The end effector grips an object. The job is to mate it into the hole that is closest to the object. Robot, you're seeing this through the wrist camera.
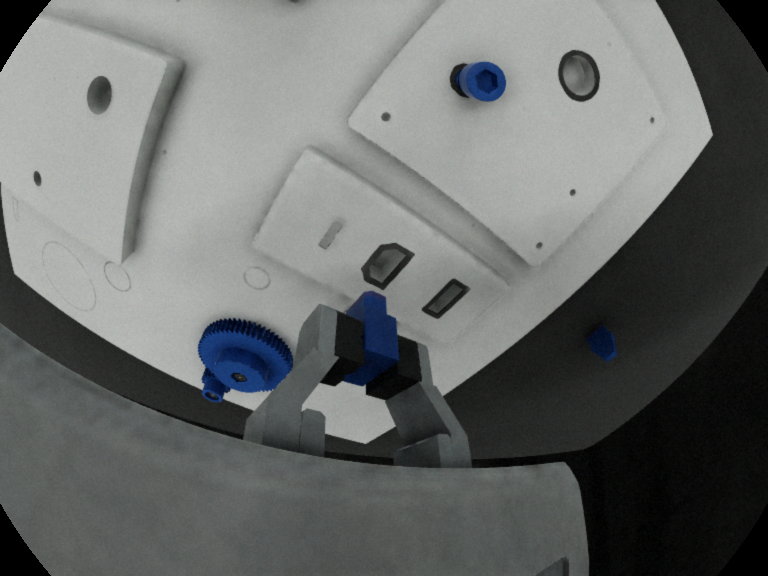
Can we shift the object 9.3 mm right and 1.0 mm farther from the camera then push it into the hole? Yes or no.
No. Tilt the object's rear end 7.2° closer to the camera, pivoting on its leading end. Then make that move, and slide it straight in.
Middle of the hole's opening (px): (385, 265)
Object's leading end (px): (364, 305)
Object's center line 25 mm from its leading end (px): (363, 365)
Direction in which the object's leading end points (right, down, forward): [-0.04, -0.71, 0.70]
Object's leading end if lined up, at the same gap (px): (389, 306)
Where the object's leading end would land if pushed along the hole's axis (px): (363, 264)
